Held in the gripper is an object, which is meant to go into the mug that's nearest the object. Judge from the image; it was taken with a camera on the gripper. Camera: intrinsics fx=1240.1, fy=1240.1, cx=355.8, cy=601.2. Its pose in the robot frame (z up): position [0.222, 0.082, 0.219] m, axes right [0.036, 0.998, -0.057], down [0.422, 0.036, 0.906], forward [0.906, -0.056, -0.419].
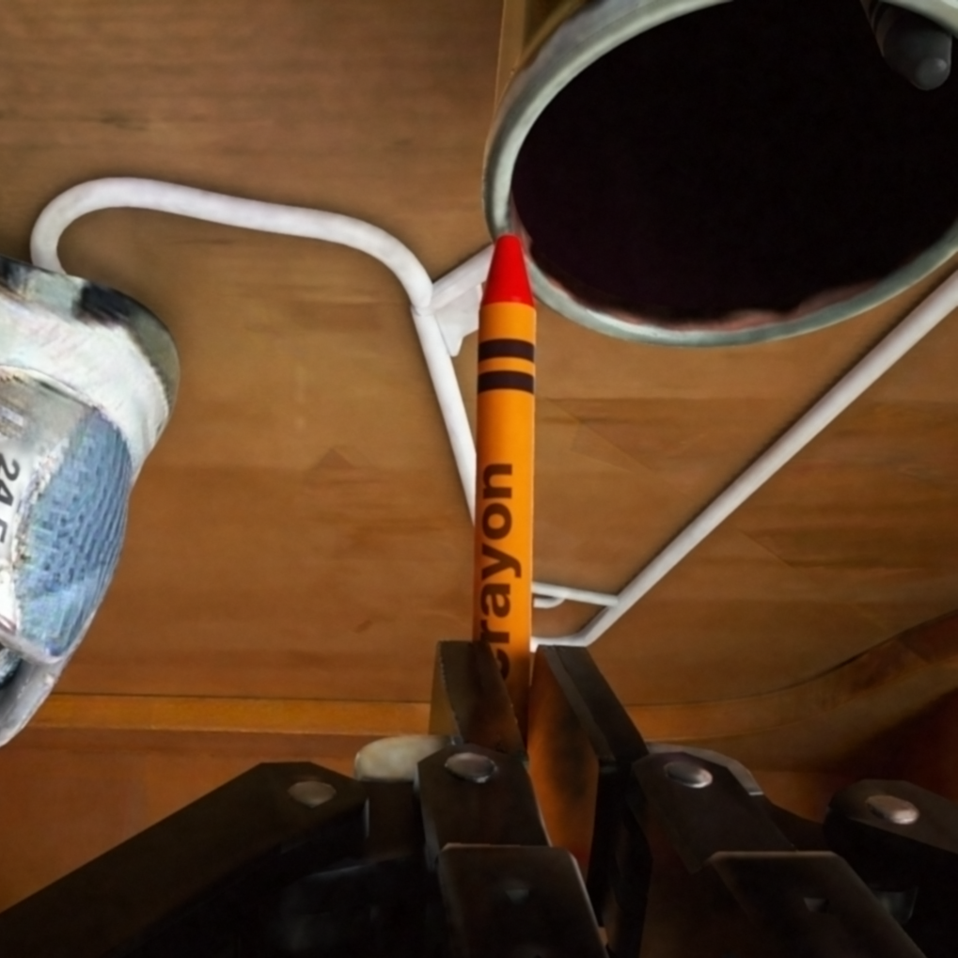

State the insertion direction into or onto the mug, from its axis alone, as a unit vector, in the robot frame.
[0.00, 0.00, -1.00]
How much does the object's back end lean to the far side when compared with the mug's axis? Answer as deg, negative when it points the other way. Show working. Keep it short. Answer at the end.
If it were straight, the object would be seen about 49° from end-on
It's seen about 68° from end-on
Its back end leans 68 - 49 = 19° to the far side, so its leading end points to the near side
Answer: +19
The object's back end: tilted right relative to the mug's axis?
No
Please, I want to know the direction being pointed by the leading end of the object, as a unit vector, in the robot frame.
[-0.33, -0.01, -0.94]
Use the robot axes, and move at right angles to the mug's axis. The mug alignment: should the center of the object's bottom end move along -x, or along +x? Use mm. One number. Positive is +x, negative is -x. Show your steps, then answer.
Move right ≈ 33.1 mm, along [-0.19, 0.98, 0.00]
Move to the far side ≈ 4.0 mm, along [0.98, 0.19, 0.00]
x: 33.1 × -0.19 + 4.0 × 0.98 = -2.4 mm
Answer: -2.4
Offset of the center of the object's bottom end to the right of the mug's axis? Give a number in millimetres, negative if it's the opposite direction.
-33.1
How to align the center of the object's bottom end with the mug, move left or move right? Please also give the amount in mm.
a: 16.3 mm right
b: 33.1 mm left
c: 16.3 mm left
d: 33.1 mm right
d
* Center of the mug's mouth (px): (740, 195)
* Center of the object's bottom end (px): (508, 236)
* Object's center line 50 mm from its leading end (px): (502, 578)
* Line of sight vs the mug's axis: 48°
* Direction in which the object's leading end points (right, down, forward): [0.03, -0.99, 0.10]
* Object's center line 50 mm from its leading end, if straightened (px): (506, 541)
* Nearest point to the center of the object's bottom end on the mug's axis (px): (744, 231)
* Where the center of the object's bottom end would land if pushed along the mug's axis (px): (508, 202)
